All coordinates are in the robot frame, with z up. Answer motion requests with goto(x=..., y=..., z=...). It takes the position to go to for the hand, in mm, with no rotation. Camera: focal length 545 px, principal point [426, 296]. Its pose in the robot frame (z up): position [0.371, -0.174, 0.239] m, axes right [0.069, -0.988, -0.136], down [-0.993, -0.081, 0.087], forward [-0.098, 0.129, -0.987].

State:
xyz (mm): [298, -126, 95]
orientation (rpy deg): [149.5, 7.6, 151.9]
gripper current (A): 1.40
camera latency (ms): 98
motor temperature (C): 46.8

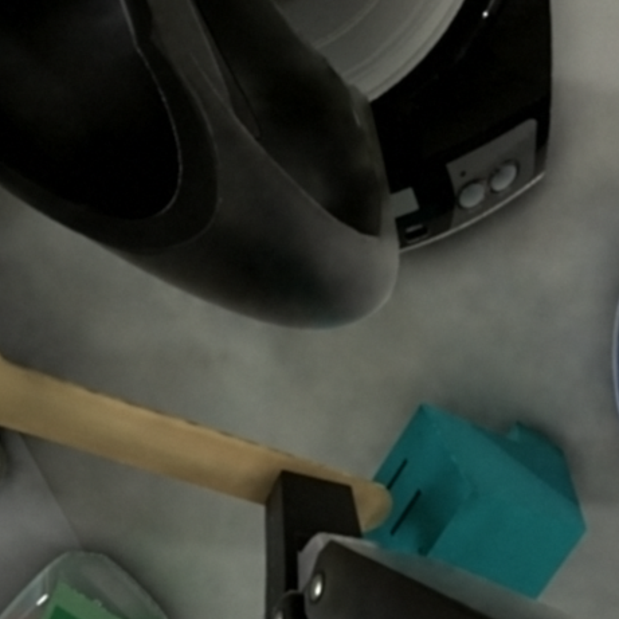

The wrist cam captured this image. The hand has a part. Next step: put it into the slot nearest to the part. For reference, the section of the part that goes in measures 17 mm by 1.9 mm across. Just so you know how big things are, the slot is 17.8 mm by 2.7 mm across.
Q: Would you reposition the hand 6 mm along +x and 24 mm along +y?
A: goto(x=304, y=-102, z=95)

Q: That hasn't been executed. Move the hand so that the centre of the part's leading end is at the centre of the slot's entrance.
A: goto(x=298, y=-131, z=91)
